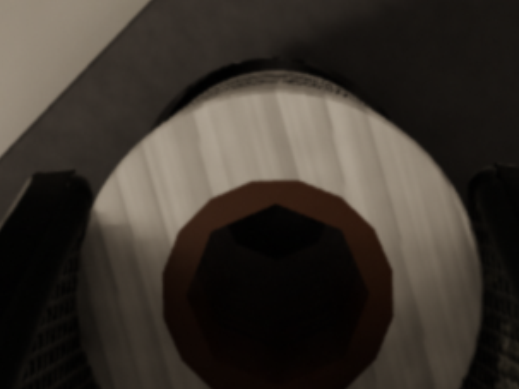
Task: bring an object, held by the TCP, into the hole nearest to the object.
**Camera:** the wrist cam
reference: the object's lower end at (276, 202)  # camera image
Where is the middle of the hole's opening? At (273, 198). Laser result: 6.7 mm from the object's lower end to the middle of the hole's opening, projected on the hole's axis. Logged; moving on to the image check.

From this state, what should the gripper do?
It's lined up and straight, so guide it straight in.
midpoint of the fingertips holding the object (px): (275, 229)
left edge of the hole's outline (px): (131, 198)
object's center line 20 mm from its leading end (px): (276, 232)
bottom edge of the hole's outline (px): (273, 340)
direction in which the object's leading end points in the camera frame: [0.03, -0.03, 1.00]
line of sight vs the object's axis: 10°
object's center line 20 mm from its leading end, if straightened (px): (281, 227)
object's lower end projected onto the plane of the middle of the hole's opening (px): (275, 195)
